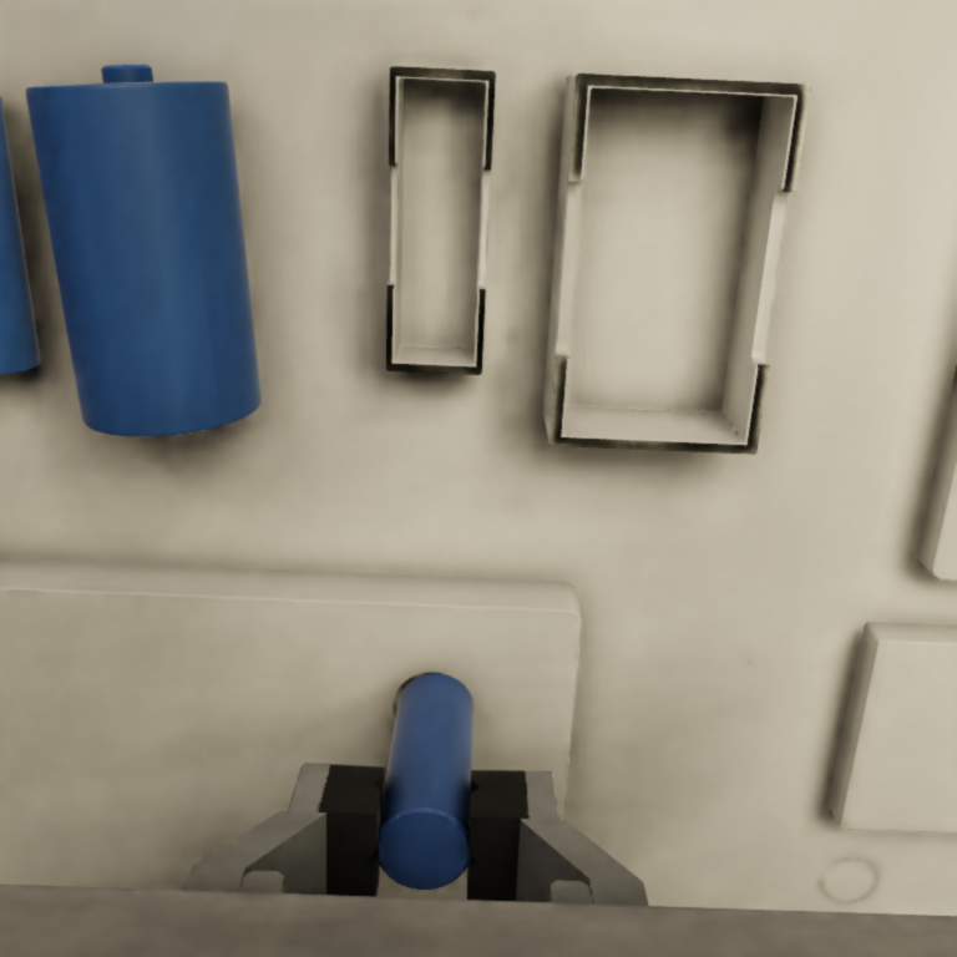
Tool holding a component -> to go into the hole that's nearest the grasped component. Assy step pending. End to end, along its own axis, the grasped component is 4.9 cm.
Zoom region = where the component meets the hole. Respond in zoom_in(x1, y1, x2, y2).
zoom_in(290, 630, 610, 950)
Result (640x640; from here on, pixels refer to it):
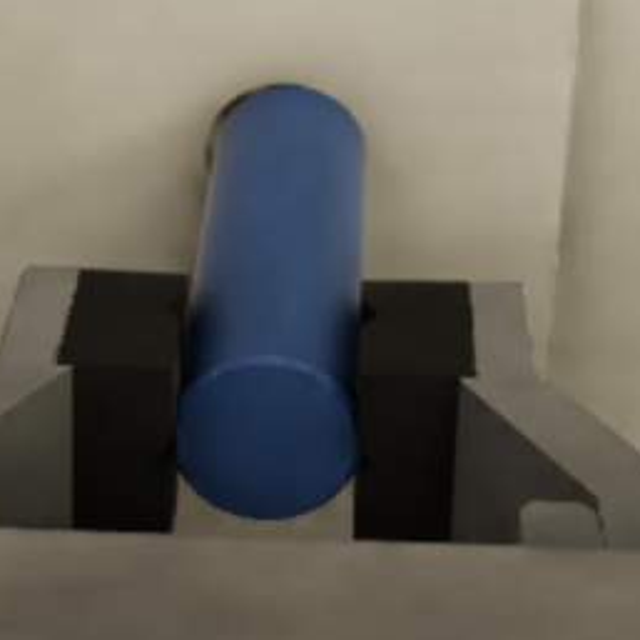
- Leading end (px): [291, 152]
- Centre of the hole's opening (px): [284, 155]
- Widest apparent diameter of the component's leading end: 151 px
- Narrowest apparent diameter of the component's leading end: 136 px
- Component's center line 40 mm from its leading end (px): [271, 377]
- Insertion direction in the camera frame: [0.00, -0.36, 0.93]
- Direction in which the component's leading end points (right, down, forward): [0.00, -0.28, 0.96]

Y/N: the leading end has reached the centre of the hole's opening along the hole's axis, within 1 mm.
No
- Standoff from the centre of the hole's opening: 4 mm
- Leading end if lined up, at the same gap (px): [283, 174]
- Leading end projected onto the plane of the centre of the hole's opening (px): [292, 134]
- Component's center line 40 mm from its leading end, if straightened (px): [273, 410]

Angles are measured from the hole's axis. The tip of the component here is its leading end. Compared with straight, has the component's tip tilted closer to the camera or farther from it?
Farther from the camera.

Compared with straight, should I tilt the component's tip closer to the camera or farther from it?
Closer to the camera.

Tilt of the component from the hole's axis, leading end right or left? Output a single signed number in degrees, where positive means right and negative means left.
1

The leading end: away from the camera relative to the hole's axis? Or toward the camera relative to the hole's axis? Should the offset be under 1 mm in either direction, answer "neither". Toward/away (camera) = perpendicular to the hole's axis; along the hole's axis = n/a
Toward

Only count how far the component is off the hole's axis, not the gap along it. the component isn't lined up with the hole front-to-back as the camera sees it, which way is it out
forward, toward the camera
